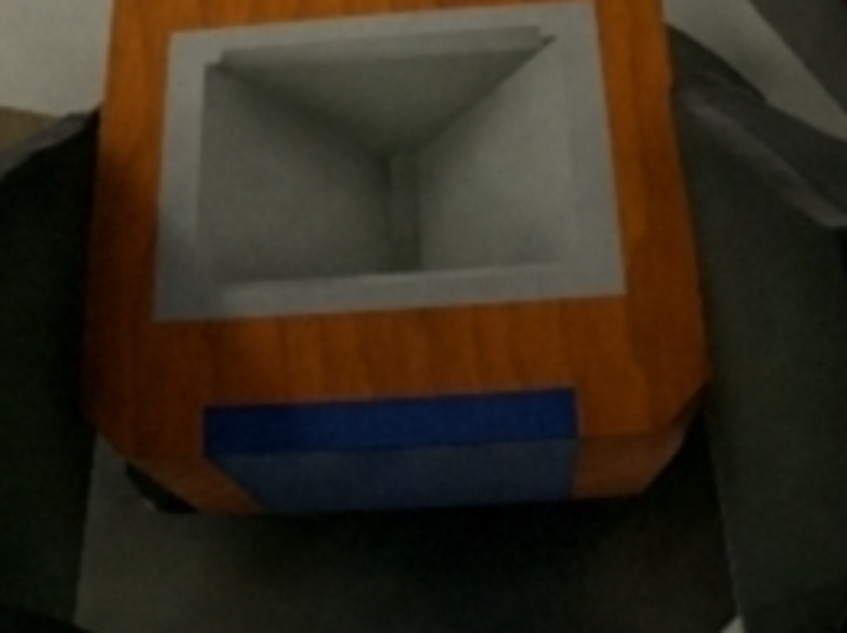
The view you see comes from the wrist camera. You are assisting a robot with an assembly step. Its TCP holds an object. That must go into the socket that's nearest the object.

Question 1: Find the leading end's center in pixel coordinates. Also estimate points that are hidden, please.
(412, 265)
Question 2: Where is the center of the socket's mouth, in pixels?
(379, 299)
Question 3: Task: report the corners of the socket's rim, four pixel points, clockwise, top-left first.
(200, 125), (613, 109), (615, 521), (117, 509)
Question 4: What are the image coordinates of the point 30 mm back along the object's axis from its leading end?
(383, 162)
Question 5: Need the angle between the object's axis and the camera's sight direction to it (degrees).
22°
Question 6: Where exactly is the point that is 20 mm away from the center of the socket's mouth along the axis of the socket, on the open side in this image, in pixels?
(349, 215)
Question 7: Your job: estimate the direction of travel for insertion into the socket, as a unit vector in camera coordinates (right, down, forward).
[0.16, 0.59, 0.79]
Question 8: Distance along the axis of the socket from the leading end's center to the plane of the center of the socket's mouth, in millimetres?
10.6 mm
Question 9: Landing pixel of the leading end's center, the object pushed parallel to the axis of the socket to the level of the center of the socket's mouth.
(425, 307)
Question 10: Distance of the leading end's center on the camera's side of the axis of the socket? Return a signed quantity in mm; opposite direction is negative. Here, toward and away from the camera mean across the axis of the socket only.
3.6
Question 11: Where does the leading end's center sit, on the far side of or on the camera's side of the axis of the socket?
Camera's side
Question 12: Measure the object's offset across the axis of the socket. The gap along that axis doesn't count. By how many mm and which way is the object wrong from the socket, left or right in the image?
5.5 mm right
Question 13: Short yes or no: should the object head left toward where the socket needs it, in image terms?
Yes
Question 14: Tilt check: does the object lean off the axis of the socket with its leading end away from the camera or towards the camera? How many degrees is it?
Away, 12°
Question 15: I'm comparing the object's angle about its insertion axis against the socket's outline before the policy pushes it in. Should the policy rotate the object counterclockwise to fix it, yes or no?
No.
